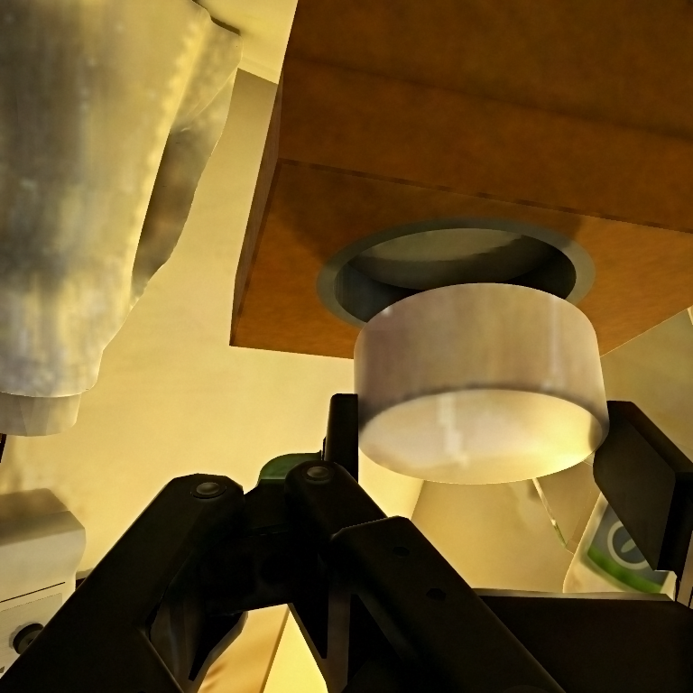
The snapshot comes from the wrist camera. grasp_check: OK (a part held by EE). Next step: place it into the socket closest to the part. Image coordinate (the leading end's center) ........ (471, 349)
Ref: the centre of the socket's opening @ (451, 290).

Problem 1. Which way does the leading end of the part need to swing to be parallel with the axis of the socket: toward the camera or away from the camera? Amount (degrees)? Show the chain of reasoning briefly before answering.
If it were straight, the part would be seen about 69° from end-on
It's seen about 59° from end-on
Its tail end leans 69 - 59 = 10° toward the camera, so its leading end points away from the camera
Answer: toward, 10°

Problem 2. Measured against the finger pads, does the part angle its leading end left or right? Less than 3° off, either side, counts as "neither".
neither

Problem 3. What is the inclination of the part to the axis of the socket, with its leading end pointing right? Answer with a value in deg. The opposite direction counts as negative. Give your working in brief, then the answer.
Leading end at (471, 349)
20 mm back along its center line: (476, 419)
If it were straight, that would be at (475, 423)
The difference has a component of 1.2 px right
At about 4.08 px/mm, that's 1.2 / 4.08 = 0.3 mm
Its tail end leans asin(0.3 / 20) = 1° that way, so its leading end points left
Answer: -1
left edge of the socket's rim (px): (335, 297)
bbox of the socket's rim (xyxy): [333, 228, 575, 335]
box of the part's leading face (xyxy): [354, 279, 594, 401]
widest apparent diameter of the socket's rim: 242 px
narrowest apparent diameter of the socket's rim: 106 px
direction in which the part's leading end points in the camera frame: [0.03, -0.86, 0.51]
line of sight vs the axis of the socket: 64°
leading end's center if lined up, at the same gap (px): (454, 352)
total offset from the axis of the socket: 4.6 mm
